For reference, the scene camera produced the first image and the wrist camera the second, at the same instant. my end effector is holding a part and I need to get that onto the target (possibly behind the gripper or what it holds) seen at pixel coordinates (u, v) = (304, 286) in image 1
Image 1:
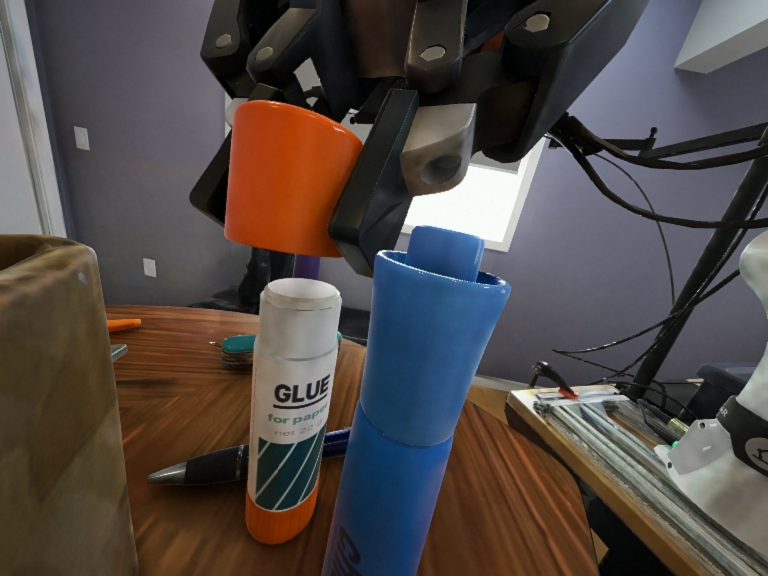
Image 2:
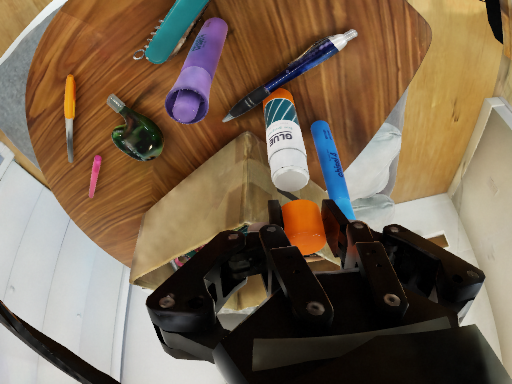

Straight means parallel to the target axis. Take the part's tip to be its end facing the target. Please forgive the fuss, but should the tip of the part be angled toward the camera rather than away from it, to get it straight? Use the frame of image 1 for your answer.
No
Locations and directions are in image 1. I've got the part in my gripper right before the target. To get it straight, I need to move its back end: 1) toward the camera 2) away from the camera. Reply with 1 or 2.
1
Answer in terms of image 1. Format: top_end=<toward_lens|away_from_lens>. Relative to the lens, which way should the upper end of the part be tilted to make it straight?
top_end=toward_lens
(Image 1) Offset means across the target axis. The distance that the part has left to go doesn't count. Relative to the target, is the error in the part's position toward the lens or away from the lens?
Toward the lens
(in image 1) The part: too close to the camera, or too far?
Too close
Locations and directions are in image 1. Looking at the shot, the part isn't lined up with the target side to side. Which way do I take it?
Right
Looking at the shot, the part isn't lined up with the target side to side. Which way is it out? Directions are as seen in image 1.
Left
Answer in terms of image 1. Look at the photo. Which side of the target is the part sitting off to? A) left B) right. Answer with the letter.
A
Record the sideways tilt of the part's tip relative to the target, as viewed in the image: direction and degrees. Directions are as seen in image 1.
Left, 2°
